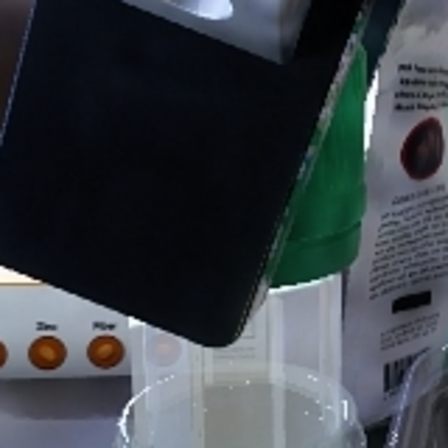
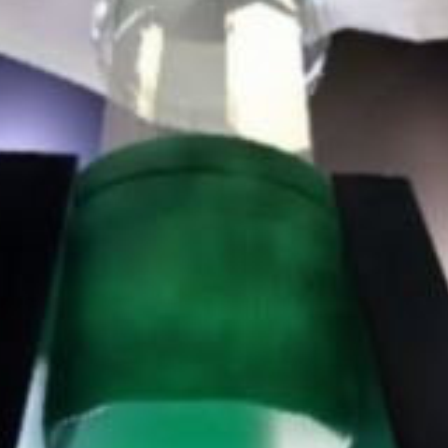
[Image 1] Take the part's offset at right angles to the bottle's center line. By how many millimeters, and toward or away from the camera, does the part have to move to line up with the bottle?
0.8 mm toward the camera.
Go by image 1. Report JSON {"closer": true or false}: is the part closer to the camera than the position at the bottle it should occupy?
{"closer": false}
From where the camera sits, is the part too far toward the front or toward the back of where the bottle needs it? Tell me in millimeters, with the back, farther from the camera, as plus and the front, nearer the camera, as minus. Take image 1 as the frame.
+0.8 mm
